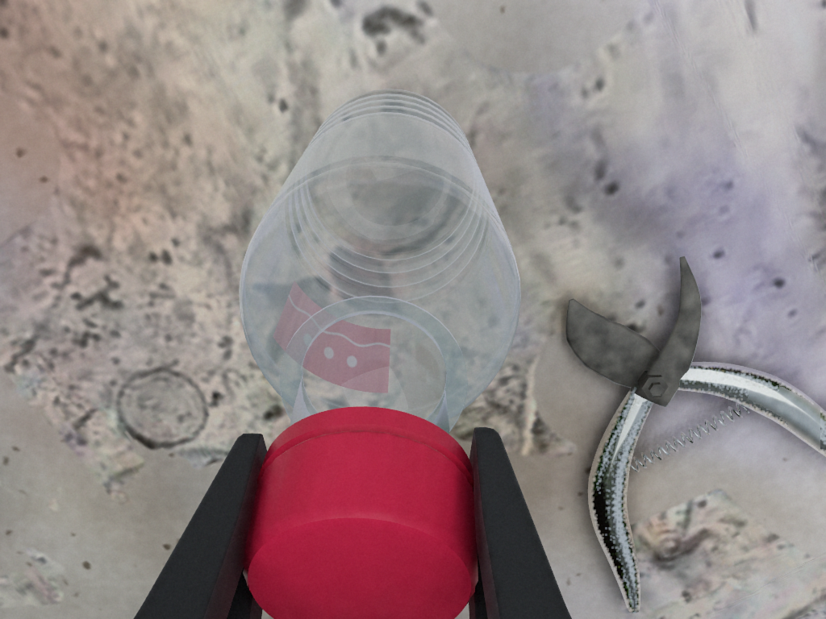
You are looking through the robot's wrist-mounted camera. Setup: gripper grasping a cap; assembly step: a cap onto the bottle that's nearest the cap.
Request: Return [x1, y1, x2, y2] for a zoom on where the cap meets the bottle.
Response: [150, 209, 560, 619]
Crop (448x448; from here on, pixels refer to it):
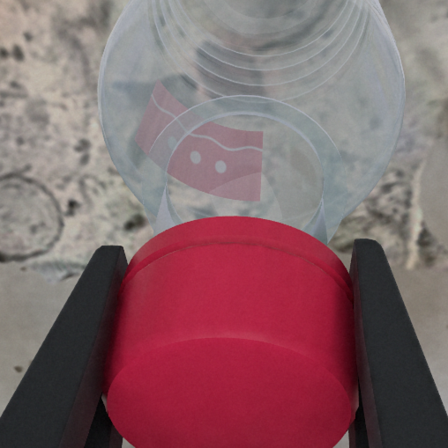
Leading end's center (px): (238,297)
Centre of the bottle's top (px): (240,244)
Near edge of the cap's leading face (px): (245,215)
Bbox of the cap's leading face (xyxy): [122, 215, 354, 366]
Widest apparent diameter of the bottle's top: 175 px
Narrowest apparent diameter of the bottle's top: 149 px
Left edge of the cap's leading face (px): (122,289)
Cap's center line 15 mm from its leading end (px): (230,393)
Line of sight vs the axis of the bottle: 31.4°
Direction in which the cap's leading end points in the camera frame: [0.02, -0.62, 0.79]
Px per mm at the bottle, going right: 7.0
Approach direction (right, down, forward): [-0.01, -0.38, 0.93]
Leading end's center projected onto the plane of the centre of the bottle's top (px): (240,268)
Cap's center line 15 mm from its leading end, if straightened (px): (233,369)
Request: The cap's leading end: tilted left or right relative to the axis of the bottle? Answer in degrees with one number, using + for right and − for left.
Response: 0.2
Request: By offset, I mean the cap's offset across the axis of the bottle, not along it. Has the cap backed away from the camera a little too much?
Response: Yes
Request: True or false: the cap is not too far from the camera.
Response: False
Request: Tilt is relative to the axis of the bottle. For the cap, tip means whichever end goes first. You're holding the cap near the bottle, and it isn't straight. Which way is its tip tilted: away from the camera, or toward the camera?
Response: toward
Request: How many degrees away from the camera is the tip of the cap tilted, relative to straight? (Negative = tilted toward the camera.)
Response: -15.8°
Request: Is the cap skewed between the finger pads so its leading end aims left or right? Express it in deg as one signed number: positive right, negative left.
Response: 0.4
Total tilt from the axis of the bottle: 15.8°
